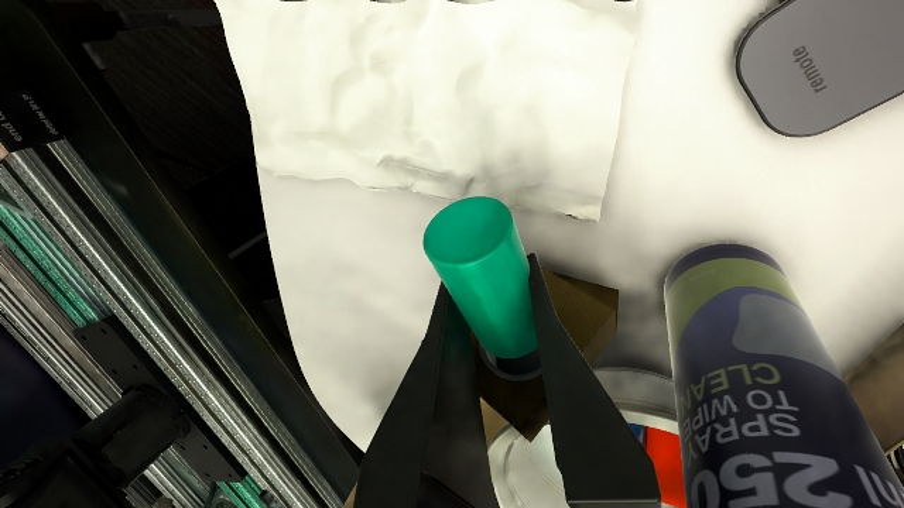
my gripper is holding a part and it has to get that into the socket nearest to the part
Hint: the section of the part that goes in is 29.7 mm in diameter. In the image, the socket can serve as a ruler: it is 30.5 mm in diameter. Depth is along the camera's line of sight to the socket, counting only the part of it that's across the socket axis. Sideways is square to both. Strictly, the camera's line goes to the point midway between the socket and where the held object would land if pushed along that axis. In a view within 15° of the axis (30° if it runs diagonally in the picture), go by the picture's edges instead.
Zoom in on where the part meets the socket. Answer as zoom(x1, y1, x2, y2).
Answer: zoom(410, 210, 640, 440)
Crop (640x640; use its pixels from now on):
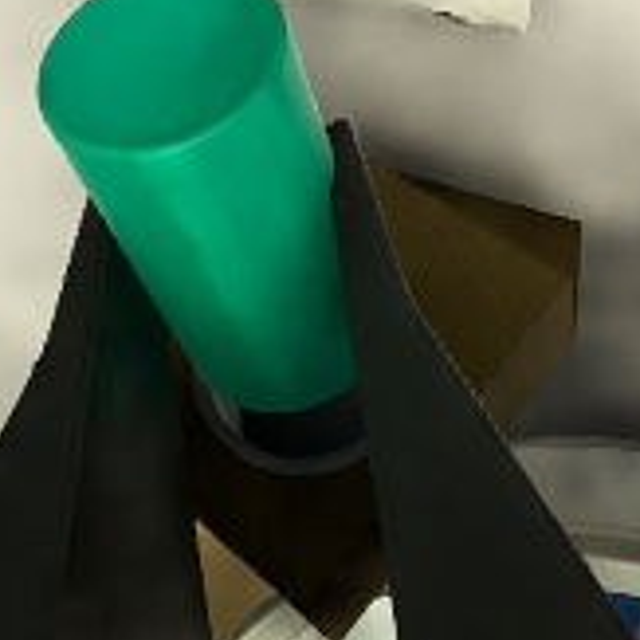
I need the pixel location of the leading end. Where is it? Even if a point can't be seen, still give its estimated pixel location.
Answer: x=284, y=322
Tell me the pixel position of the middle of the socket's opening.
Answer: x=302, y=362
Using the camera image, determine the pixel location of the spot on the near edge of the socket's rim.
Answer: x=347, y=447
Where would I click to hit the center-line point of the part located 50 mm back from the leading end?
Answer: x=180, y=106
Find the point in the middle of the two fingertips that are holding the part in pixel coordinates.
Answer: x=237, y=166
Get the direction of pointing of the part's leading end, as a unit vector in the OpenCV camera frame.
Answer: [0.34, 0.62, 0.70]
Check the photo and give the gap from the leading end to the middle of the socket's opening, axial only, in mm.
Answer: 14.6 mm
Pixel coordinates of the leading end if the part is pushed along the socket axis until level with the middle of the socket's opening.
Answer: x=304, y=360
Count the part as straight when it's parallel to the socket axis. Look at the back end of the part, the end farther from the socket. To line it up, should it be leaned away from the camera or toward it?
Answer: Toward it
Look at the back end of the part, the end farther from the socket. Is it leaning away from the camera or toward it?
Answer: Away
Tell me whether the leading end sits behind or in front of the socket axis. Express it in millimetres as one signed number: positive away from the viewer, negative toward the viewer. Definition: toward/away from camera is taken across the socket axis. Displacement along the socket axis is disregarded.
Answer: 0.2
